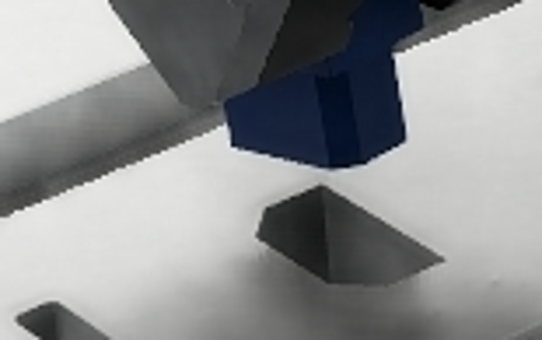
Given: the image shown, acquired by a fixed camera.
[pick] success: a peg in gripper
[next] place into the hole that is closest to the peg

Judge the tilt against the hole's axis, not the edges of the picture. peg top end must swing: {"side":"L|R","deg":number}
{"side":"R","deg":4}
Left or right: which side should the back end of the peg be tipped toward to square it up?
Right
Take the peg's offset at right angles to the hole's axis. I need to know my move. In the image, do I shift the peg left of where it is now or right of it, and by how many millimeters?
Right of it, 2 mm
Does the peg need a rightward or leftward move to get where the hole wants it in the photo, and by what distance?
Rightward, 2 mm
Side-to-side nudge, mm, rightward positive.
2 mm
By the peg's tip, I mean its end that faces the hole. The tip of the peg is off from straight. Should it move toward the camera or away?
away
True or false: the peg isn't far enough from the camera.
False
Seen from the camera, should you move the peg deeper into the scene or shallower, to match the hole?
Shallower
